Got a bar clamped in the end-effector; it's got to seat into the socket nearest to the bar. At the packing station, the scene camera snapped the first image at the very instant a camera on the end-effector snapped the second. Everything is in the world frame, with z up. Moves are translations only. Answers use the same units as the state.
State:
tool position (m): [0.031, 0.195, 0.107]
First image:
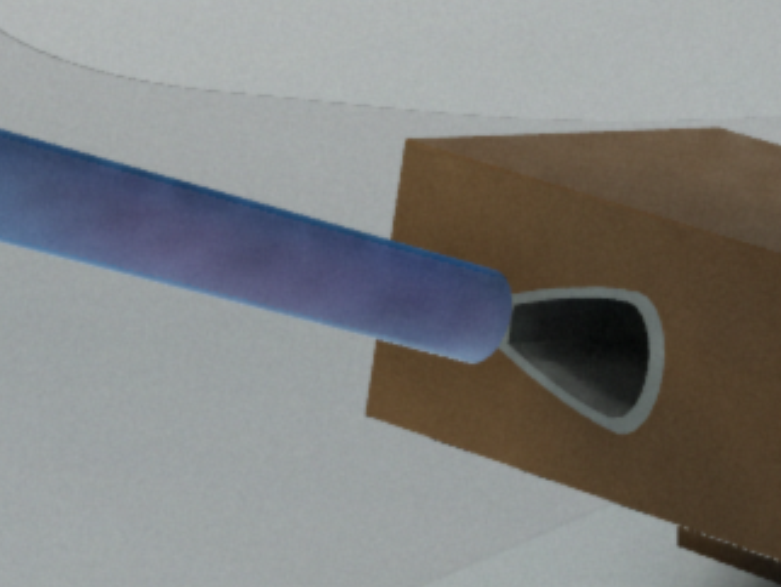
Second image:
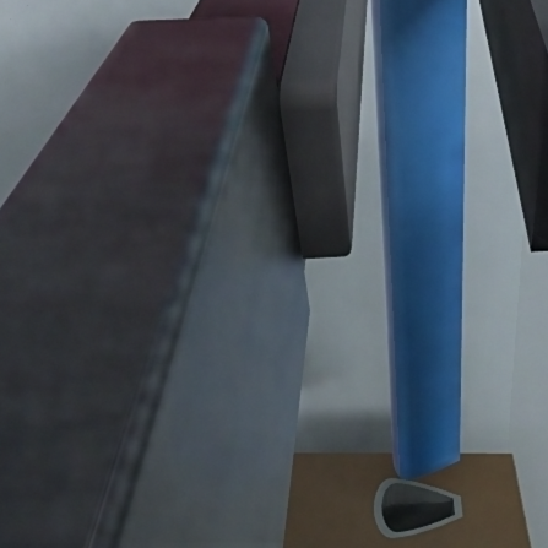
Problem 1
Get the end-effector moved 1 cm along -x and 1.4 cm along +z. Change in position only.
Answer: [-0.010, 0.000, 0.014]
